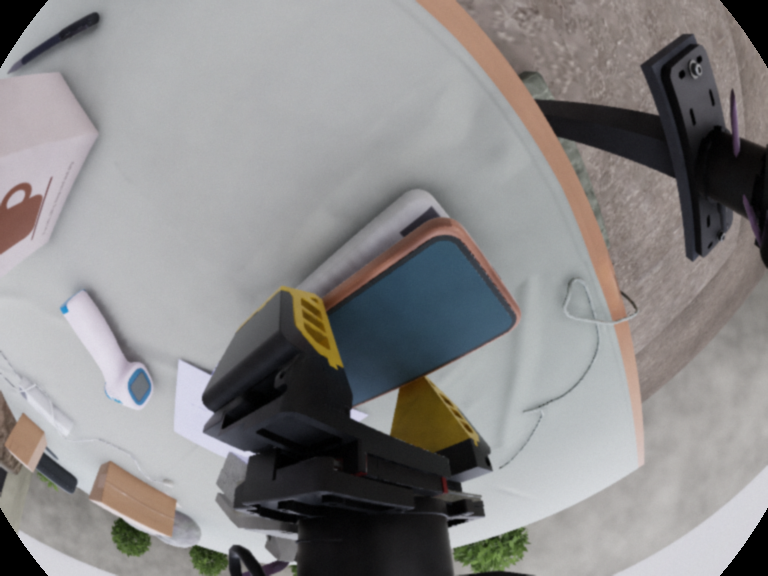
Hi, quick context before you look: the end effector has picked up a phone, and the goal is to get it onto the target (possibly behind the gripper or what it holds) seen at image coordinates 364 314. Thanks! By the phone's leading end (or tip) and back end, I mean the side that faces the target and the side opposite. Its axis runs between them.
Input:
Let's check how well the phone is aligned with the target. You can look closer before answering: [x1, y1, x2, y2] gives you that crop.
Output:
[150, 40, 540, 430]
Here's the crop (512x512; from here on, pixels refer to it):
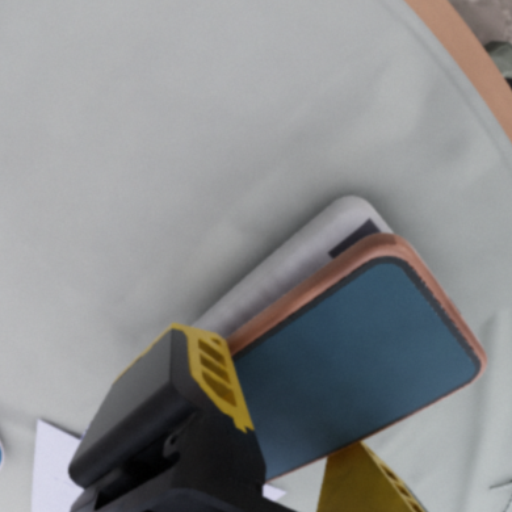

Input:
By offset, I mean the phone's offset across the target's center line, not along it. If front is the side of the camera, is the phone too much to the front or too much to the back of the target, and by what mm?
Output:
Too much to the back, 8.6 mm.

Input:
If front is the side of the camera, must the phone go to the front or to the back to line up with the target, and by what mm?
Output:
To the front, 8.6 mm.

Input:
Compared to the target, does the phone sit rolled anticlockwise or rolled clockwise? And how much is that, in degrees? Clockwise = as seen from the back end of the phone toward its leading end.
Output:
0°

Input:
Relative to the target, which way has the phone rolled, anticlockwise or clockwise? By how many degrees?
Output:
0°

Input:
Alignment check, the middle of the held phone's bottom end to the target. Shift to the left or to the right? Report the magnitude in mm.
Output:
0.6 mm left

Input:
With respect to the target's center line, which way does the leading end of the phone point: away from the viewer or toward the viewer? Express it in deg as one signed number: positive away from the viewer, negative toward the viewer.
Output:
-6

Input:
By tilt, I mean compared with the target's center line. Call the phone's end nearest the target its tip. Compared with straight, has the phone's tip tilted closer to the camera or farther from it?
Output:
Closer to the camera.

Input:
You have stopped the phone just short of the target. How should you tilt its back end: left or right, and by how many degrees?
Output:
Right, 2°

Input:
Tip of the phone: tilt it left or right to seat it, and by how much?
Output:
Left by 2°

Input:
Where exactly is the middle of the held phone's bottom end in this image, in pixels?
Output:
(283, 396)

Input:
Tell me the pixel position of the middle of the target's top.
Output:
(282, 360)

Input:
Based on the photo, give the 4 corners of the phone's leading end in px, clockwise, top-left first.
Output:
(116, 421), (389, 216), (488, 354), (230, 484)

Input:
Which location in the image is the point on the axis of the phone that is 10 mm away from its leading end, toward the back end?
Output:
(283, 414)

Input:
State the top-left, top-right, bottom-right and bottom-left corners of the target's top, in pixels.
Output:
(139, 397), (362, 207), (446, 313), (231, 457)

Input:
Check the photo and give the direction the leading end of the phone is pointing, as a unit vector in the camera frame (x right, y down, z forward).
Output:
[-0.02, -0.63, 0.77]

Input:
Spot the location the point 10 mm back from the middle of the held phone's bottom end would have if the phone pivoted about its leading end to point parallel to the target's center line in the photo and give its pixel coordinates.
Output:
(284, 412)

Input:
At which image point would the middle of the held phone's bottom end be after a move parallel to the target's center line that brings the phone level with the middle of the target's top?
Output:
(283, 374)

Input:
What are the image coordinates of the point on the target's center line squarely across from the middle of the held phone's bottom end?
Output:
(282, 381)
